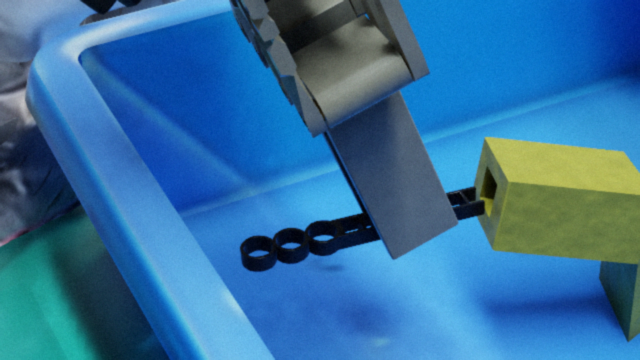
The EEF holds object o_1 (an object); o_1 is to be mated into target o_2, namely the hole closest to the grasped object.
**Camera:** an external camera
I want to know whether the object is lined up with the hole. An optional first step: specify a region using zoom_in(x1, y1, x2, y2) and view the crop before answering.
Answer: zoom_in(400, 130, 530, 260)
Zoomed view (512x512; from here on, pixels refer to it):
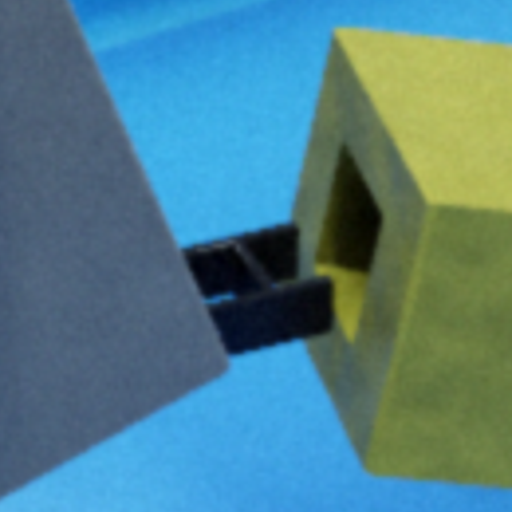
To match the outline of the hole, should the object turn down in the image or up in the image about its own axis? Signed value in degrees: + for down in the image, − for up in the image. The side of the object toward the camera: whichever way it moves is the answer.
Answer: -11
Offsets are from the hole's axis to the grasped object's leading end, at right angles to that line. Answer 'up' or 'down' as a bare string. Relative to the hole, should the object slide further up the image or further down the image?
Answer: up
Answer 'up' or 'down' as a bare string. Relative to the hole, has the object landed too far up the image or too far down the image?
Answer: down
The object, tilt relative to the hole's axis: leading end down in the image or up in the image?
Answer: up
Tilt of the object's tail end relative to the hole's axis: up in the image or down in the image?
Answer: down
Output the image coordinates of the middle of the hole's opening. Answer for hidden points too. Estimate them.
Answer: (347, 241)
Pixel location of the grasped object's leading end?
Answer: (313, 276)
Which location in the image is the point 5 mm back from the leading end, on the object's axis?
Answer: (247, 292)
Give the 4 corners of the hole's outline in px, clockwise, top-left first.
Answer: (342, 138), (383, 216), (352, 347), (312, 266)
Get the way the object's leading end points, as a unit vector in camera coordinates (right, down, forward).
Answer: [0.95, -0.22, 0.20]
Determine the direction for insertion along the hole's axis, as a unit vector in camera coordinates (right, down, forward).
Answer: [0.98, 0.10, 0.17]
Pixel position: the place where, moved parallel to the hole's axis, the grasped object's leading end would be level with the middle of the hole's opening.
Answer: (348, 279)
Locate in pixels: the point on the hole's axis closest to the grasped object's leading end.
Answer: (312, 238)
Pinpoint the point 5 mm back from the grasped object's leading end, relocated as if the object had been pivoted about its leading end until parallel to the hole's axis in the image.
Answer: (245, 269)
